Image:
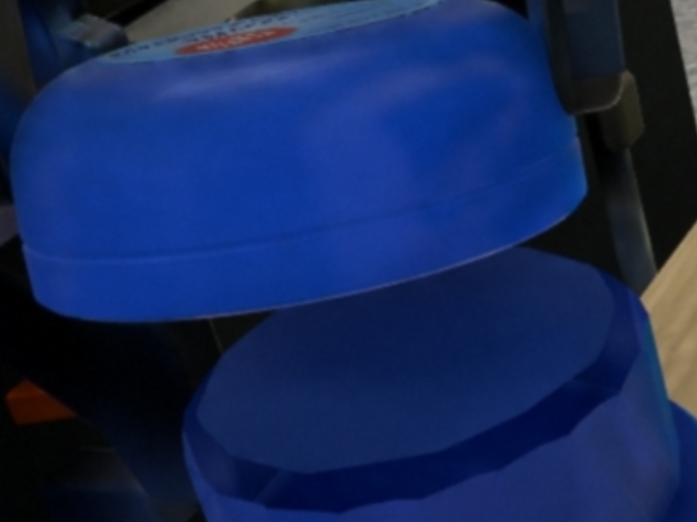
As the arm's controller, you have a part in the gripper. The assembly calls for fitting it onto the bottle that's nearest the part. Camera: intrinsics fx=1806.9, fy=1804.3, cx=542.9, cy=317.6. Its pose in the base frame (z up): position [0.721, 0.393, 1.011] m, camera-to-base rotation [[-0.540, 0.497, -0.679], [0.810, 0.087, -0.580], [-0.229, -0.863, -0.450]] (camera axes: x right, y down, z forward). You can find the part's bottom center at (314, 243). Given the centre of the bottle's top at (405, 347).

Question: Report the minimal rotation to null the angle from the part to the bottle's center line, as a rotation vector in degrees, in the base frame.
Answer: [-5, 12, 0]
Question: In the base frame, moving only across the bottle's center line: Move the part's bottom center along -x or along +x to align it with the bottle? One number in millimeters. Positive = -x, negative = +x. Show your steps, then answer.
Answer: Move right ≈ 5.3 mm, along [-0.72, 0.69, 0.00]
Move to the far side ≈ -3.4 mm, along [-0.69, -0.72, 0.00]
x: 5.3 × -0.72 + -3.4 × -0.69 = -1.5 mm
=> 1.5
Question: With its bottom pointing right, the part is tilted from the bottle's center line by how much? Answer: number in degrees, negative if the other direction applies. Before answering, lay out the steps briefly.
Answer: Bottom at (314, 243)
20 mm back along its center line: (271, 40)
If it were straight, that would be at (253, 53)
The difference has a component of 21.2 px right
At about 10.73 px/mm, that's 21.2 / 10.73 = 2.0 mm
Its rear end leans asin(2.0 / 20) = 6° that way, so its bottom points left
=> -6
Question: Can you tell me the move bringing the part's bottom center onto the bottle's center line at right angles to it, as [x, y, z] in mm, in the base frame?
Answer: [-1.5, 6.2, 0.0]
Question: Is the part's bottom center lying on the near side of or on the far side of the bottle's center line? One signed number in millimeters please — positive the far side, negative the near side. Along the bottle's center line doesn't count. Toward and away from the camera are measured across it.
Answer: 3.4
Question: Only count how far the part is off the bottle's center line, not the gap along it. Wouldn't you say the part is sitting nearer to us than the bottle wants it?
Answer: No
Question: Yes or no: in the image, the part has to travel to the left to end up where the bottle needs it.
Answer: No
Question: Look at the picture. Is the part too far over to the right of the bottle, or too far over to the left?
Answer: left
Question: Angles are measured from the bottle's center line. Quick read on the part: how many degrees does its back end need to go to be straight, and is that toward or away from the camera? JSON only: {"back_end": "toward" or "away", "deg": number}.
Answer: {"back_end": "toward", "deg": 12}
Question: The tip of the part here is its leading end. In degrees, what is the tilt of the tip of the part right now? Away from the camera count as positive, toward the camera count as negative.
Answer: -12°
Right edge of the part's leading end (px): (585, 187)
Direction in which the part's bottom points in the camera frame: [0.17, 0.95, 0.24]
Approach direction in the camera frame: [0.23, 0.86, 0.45]
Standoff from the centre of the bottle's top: 12.1 mm
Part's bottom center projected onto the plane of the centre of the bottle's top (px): (349, 349)
